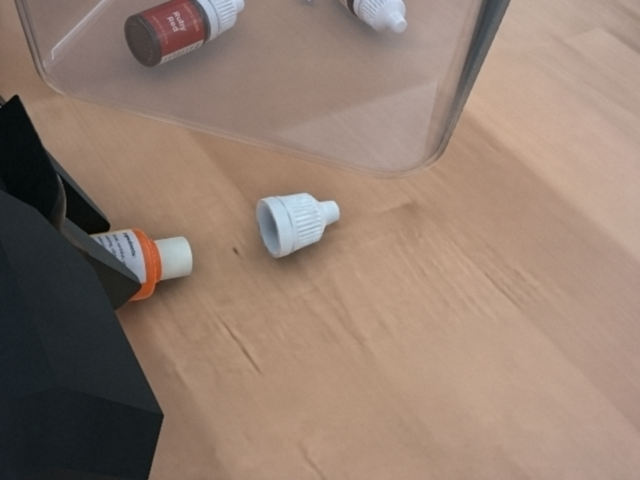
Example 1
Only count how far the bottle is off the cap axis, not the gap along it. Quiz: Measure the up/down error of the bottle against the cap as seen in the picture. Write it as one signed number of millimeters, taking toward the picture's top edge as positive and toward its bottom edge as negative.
-1 mm
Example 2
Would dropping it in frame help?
No
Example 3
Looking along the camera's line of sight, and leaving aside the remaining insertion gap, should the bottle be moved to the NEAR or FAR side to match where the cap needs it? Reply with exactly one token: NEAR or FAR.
NEAR
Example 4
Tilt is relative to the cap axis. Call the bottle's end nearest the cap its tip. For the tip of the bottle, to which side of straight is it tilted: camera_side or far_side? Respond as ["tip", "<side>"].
["tip", "far_side"]
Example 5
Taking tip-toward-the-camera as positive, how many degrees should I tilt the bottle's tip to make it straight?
9 degrees
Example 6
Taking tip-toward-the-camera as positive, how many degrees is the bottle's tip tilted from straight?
-9 degrees
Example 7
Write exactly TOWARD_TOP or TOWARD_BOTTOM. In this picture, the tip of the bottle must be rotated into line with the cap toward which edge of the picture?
TOWARD_TOP
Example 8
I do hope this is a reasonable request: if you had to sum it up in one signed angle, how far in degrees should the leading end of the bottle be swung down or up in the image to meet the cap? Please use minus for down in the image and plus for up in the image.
+6°
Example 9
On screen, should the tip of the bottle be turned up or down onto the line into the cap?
up
